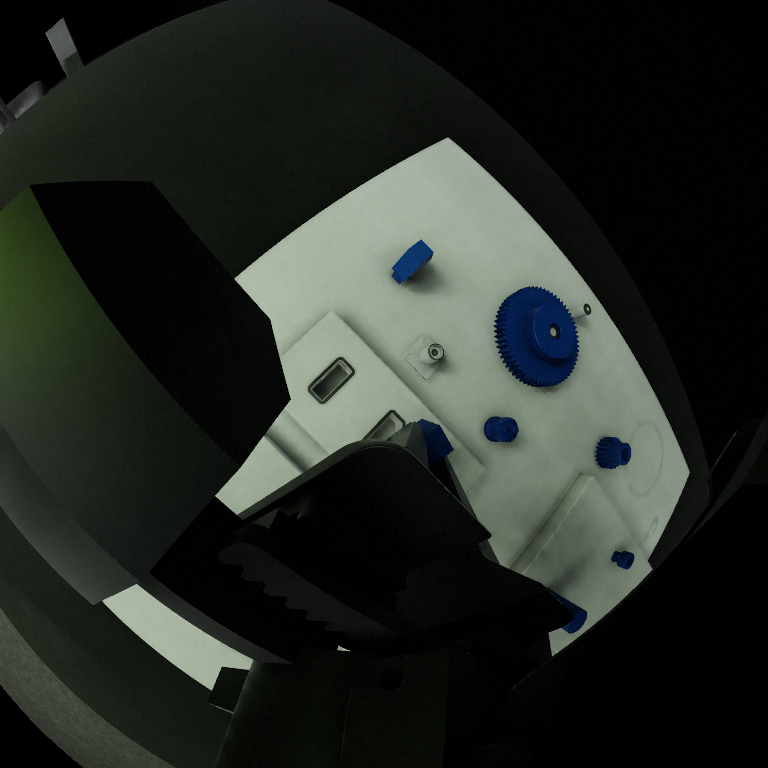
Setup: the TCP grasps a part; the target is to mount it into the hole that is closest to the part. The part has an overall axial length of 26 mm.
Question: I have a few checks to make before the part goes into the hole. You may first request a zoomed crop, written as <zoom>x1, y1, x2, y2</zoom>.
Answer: <zoom>360, 390, 460, 490</zoom>
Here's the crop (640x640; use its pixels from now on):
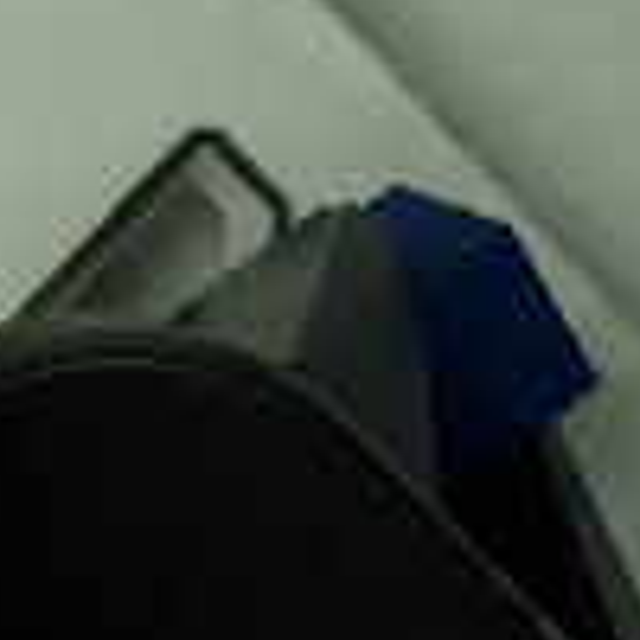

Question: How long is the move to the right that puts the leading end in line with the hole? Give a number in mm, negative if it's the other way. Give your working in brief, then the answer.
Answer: Leading end at [255, 320], hole at [168, 289]
Gap along the axis ≈ 15.3 mm
Pushed straight in, it lands at [200, 306]
Its miss has a component of 32.0 px to the right
Scale that way ≈ 12.92 px/mm
Offset = 32.0 / 12.92 = 2.5 mm
Answer: -2.5

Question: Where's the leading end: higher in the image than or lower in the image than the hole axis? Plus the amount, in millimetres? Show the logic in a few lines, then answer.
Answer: Leading end at [255, 320], hole at [168, 289]
Gap along the axis ≈ 15.3 mm
Pushed straight in, it lands at [200, 306]
Its miss has a component of 17.4 px toward the bottom of the picture
Scale that way ≈ 13.22 px/mm
Offset = 17.4 / 13.22 = 1.3 mm
Answer: 1.3 mm lower

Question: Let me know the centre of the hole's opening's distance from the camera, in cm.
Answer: 16.2 cm

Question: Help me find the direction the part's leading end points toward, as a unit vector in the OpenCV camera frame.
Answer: [-0.32, -0.05, 0.95]
